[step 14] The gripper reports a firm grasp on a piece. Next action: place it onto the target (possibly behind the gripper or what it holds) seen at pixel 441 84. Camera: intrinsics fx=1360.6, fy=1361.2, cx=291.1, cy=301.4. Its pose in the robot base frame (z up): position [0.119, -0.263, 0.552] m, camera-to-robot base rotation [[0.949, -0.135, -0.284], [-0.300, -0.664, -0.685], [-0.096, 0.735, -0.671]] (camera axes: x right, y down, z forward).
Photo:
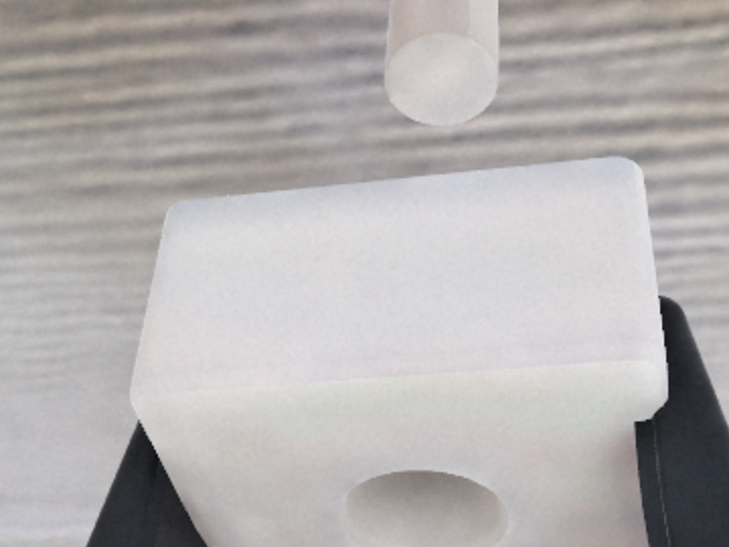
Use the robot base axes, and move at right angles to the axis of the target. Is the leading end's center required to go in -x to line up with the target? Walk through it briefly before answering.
Move right ≈ 0.3 mm, along [0.97, -0.25, 0.00]
Move away from the camera ≈ -5.3 mm, along [-0.25, -0.97, 0.00]
x: 0.3 × 0.97 + -5.3 × -0.25 = 1.6 mm
Answer: no

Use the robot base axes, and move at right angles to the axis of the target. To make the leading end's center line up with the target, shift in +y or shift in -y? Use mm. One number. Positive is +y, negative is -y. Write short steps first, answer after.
Move right ≈ 0.3 mm, along [0.97, -0.25, 0.00]
Move away from the camera ≈ -5.3 mm, along [-0.25, -0.97, 0.00]
y: 0.3 × -0.25 + -5.3 × -0.97 = 5.1 mm
Answer: 5.1

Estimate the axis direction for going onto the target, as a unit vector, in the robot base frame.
[0.00, 0.00, -1.00]

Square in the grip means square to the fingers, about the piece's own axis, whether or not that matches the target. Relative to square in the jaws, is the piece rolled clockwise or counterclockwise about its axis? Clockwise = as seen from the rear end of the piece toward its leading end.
clockwise

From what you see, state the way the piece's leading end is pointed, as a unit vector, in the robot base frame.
[-0.01, 0.02, -1.00]

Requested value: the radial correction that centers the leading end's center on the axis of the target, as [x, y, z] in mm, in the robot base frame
[1.6, 5.1, 0.0]

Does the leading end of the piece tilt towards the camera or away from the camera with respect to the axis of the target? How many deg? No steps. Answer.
towards, 1°

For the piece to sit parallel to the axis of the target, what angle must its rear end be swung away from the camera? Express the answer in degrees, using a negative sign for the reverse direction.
-1

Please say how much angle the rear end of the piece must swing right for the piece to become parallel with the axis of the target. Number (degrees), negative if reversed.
-1

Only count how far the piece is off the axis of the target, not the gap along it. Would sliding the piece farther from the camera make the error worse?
Yes

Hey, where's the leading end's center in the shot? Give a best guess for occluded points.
(428, 326)

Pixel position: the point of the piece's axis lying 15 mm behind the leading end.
(424, 511)

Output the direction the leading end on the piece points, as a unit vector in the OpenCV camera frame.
[0.08, -0.75, 0.66]

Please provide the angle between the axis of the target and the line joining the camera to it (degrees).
38°

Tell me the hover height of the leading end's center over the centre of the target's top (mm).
19.8 mm

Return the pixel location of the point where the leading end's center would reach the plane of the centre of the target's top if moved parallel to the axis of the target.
(435, 138)
